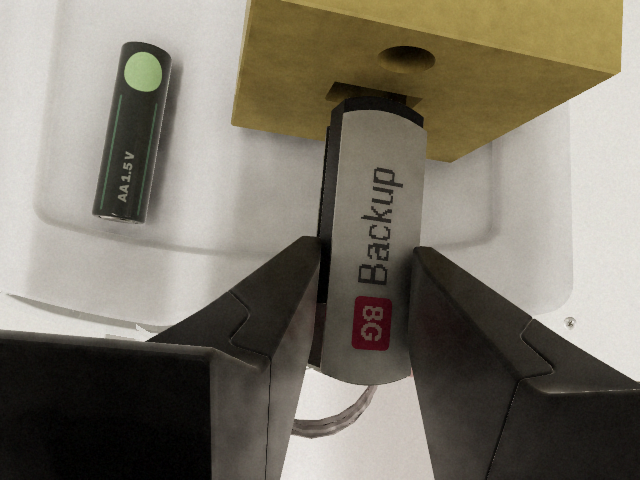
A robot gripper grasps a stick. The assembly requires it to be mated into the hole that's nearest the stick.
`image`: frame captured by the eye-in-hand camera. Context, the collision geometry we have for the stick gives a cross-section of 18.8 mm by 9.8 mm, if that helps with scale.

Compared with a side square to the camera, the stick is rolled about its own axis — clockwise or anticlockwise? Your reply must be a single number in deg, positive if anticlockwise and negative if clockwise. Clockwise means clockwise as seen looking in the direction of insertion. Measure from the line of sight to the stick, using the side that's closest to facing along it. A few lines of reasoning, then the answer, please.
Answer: Across its leading end, its midline runs from (346, 96) to (409, 111)
Square to the camera, that would run from (343, 102) to (413, 106)
So it's rolled about 25° clockwise
=> -25
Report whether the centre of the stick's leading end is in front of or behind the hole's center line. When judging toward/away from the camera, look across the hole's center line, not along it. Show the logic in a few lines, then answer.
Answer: Leading end at (378, 104), hole at (372, 99)
Gap along the axis ≈ 3.2 mm
Pushed straight in, it lands at (379, 89)
Its miss has a component of 10.3 px toward the viewer
Scale that way ≈ 1.87 px/mm
Offset = 10.3 / 1.87 = 5.5 mm
=> in front
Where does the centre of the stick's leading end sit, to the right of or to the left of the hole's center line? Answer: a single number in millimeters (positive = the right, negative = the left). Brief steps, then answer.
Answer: Leading end at (378, 104), hole at (372, 99)
Gap along the axis ≈ 3.2 mm
Pushed straight in, it lands at (379, 89)
Its miss has a component of 6.7 px to the right
Scale that way ≈ 4.64 px/mm
Offset = 6.7 / 4.64 = 1.4 mm
=> 1.4
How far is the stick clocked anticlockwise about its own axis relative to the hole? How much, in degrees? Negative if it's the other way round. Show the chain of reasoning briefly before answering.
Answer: Across its leading end, its midline runs from (346, 96) to (409, 111)
Matched to the hole, that would run from (344, 98) to (411, 109)
So it's rolled about 8° clockwise
=> -8
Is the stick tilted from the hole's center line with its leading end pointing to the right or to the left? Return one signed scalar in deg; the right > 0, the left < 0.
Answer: -1
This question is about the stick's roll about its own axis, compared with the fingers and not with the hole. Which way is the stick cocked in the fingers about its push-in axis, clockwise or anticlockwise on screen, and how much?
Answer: clockwise, 20°
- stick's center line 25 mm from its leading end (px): (369, 220)
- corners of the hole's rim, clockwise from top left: (334, 81), (423, 98), (405, 115), (323, 99)
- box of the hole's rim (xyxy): [323, 81, 423, 115]
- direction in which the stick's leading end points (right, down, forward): [0.09, -0.99, 0.13]
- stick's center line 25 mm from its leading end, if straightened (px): (367, 220)
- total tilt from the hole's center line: 1°
